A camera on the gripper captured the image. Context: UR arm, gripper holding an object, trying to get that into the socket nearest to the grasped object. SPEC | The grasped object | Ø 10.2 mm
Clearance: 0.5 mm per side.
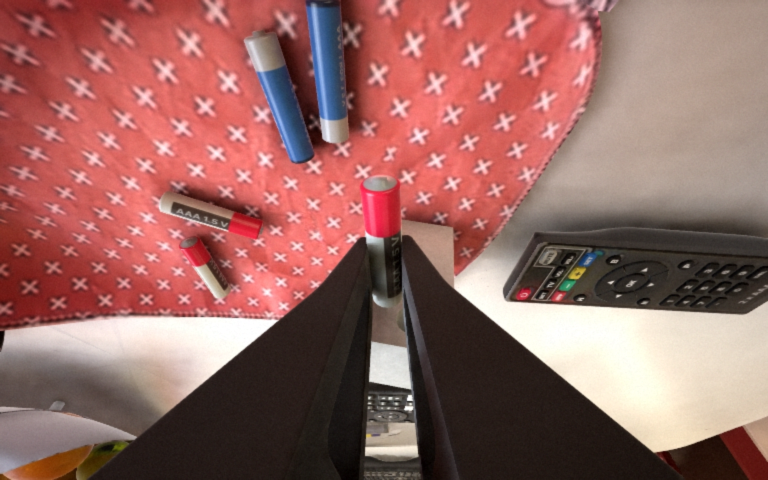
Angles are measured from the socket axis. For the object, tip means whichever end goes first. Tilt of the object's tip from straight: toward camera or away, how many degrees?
Toward, 3°

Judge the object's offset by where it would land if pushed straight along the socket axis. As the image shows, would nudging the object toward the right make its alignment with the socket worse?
No

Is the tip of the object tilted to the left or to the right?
The tip is tilted to the right.

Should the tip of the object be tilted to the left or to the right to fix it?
The tip should be tilted to the left.

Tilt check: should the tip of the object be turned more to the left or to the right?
left
